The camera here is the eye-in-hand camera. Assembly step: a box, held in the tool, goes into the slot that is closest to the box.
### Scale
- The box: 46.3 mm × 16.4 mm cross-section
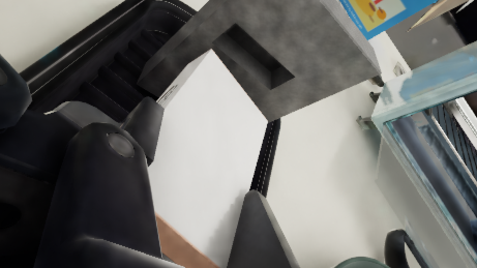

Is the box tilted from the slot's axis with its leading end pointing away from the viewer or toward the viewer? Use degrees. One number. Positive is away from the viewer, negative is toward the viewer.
13
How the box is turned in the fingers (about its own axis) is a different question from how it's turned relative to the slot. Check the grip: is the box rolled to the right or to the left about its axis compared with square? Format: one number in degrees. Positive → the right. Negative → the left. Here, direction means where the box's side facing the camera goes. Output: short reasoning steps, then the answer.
Across its leading end, its midline runs from [199, 56] to [255, 126]
Square in the fingers, that would run from [195, 59] to [259, 124]
So it's rolled about 6° to the right
Answer: 6
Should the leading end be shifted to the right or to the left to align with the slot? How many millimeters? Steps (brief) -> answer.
Leading end at [228, 93], slot at [255, 60]
Gap along the axis ≈ 24.7 mm
Pushed straight in, it lands at [234, 59]
Its miss has a component of 20.8 px to the left
Scale that way ≈ 1.83 px/mm
Offset = 20.8 / 1.83 = 11.4 mm
Answer: right, 11.4 mm
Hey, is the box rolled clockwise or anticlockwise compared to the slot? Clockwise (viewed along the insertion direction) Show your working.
Across its leading end, its midline runs from [199, 56] to [255, 126]
Matched to the slot, that would run from [196, 58] to [258, 124]
So it's rolled about 5° clockwise
Answer: clockwise
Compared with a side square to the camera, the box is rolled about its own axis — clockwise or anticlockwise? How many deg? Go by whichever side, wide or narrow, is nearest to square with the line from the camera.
clockwise, 30°
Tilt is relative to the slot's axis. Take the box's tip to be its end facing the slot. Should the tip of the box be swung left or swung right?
It should be swung left.
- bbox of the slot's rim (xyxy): [211, 22, 295, 90]
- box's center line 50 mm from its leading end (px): [188, 172]
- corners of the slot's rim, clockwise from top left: [211, 42], [235, 22], [295, 76], [270, 90]
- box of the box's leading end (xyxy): [187, 48, 268, 130]
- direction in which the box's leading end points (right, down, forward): [0.30, -0.58, 0.76]
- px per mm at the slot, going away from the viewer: 1.4
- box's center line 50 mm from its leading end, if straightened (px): [212, 193]
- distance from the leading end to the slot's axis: 11.5 mm
